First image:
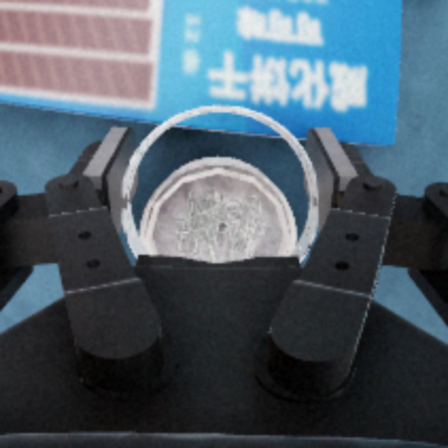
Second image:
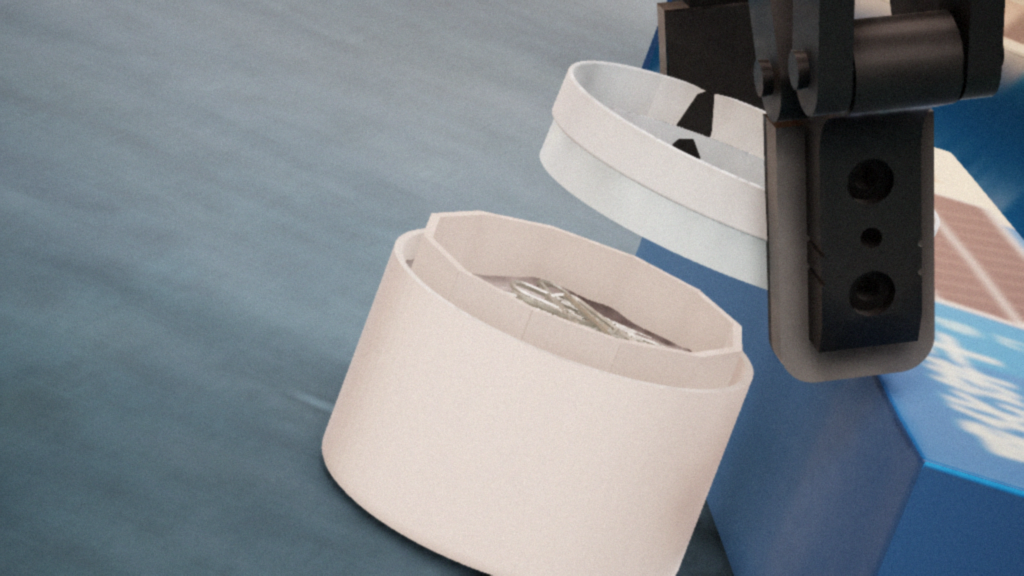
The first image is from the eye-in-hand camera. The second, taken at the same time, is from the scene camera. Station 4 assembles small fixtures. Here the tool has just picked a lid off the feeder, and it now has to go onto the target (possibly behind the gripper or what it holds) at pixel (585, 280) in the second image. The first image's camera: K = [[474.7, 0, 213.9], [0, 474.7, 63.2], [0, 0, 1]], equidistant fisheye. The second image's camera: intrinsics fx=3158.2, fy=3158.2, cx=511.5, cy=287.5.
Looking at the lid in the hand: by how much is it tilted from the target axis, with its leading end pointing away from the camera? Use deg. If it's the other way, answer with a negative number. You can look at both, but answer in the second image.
-1
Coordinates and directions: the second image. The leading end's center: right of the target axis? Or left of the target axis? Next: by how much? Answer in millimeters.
right, 15 mm
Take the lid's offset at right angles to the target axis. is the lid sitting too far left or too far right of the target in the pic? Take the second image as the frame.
too far right
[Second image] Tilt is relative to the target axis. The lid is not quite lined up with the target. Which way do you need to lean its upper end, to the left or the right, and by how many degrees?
To the left, 2°
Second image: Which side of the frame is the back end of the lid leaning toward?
Right
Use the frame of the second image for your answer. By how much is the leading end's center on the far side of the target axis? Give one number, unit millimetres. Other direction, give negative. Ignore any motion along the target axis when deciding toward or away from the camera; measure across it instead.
+5
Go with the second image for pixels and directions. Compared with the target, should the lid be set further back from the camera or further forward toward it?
Further forward
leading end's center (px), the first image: (220, 201)
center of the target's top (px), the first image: (218, 241)
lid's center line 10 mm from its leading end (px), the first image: (220, 204)
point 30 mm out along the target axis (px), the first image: (218, 263)
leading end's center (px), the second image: (719, 226)
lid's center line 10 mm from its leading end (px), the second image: (746, 164)
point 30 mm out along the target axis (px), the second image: (656, 92)
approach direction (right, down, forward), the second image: [-0.34, 0.90, 0.26]
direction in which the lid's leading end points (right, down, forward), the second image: [-0.37, 0.89, 0.25]
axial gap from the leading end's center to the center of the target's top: 14 mm
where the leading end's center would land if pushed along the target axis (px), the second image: (686, 311)
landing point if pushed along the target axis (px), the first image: (219, 196)
